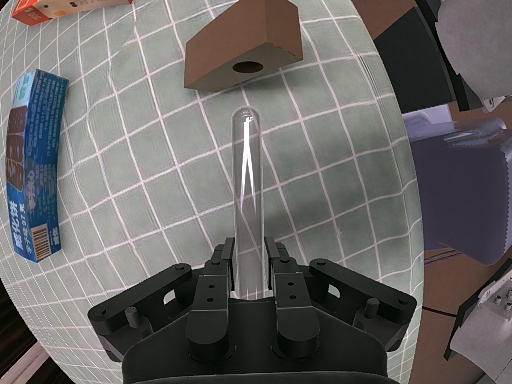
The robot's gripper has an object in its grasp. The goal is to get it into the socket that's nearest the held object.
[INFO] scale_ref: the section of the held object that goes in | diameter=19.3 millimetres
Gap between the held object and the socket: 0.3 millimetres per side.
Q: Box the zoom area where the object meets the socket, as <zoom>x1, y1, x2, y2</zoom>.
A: <zoom>140, 0, 350, 210</zoom>
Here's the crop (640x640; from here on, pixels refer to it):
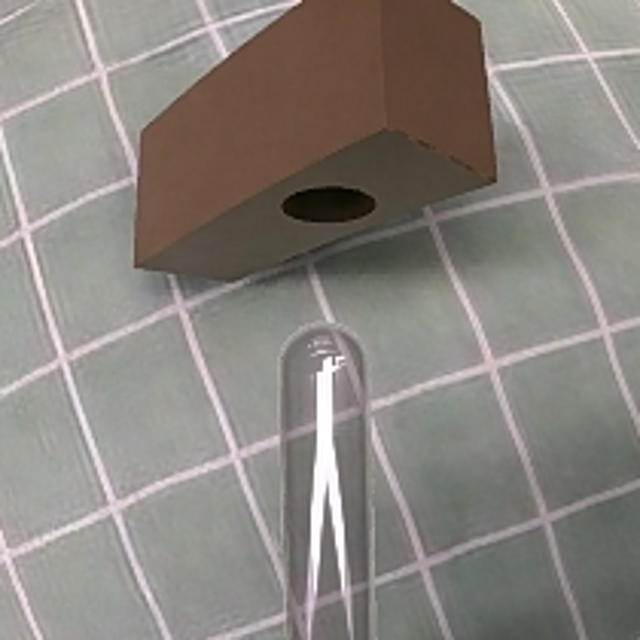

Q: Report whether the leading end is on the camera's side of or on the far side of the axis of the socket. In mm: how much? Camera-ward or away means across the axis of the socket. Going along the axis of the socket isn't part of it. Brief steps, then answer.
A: Leading end at (322, 322), socket at (328, 206)
Gap along the axis ≈ 25.3 mm
Pushed straight in, it lands at (320, 214)
Its miss has a component of 8.3 px away from the camera
Scale that way ≈ 1.76 px/mm
Offset = 8.3 / 1.76 = 4.7 mm
=> 4.7 mm to the far side

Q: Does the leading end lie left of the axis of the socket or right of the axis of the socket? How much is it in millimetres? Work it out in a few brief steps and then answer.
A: Leading end at (322, 322), socket at (328, 206)
Gap along the axis ≈ 25.3 mm
Pushed straight in, it lands at (320, 214)
Its miss has a component of 8.3 px left
Scale that way ≈ 4.68 px/mm
Offset = 8.3 / 4.68 = 1.8 mm
=> 1.8 mm left

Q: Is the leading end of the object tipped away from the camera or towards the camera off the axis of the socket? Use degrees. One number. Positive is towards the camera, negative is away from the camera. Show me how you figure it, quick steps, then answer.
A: If it were straight, the object would be seen about 76° from end-on
It's seen about 76° from end-on
Its back end leans 76 - 76 = 0°
=> 0
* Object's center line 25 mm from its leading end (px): (325, 438)
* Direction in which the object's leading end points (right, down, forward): [-0.02, -0.99, -0.15]
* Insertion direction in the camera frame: [-0.03, -0.99, -0.15]
